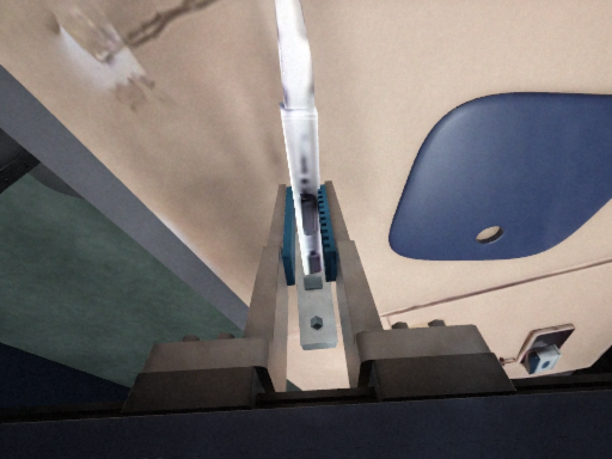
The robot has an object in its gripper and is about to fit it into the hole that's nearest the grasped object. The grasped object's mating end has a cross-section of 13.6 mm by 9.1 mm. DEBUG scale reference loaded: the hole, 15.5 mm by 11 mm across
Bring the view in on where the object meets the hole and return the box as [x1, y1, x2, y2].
[240, 210, 360, 330]
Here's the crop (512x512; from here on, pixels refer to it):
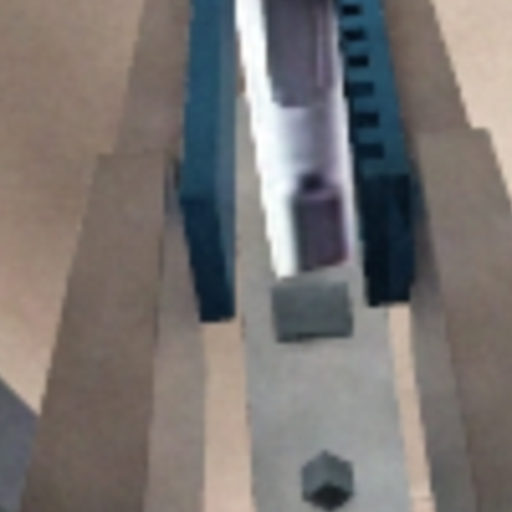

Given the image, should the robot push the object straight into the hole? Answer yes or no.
No. Tilt the object's tail end 7° nearer to the camera, pivoting on its leading end. Turn it 6° clockwise, as seen from its tail end. Shift the object 0.7 mm to the left and 0.7 mm nearer to the camera. Then guide it straight in.
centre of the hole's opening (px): (311, 312)
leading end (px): (311, 251)
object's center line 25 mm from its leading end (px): (305, 174)
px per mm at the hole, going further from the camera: 5.0
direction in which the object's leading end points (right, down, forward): [0.06, 0.59, 0.80]
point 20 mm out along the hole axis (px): (309, 277)

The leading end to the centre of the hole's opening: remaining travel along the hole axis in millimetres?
Can't tell exactly at this size: roughly 27 to 51 mm. A closer look would settle it.
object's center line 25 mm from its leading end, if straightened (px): (306, 193)
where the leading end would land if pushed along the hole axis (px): (315, 308)
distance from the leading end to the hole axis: 1.0 mm
